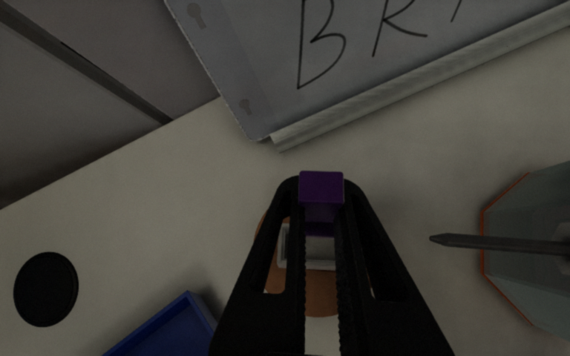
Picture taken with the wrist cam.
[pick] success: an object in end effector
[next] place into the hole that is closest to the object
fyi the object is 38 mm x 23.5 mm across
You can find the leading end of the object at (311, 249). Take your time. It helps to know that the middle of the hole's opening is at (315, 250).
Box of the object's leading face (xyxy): [278, 229, 343, 270]
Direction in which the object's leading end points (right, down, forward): [0.04, 0.38, 0.92]
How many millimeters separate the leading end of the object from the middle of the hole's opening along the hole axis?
Unclear when looking along the axis: about 3 to 25 mm. A look from the side would help.
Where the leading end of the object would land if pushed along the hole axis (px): (312, 249)
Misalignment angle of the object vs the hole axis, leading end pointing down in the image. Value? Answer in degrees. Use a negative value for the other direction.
13
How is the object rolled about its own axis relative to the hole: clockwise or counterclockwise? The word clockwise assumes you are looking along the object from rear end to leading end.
Counterclockwise
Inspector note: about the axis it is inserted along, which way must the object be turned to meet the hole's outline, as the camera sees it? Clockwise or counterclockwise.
clockwise
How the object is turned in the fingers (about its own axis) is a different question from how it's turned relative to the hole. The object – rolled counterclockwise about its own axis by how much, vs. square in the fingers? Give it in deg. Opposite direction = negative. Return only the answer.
1
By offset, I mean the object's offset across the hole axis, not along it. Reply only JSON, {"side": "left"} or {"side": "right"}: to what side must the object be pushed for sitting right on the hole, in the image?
{"side": "right"}
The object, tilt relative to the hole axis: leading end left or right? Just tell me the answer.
Left
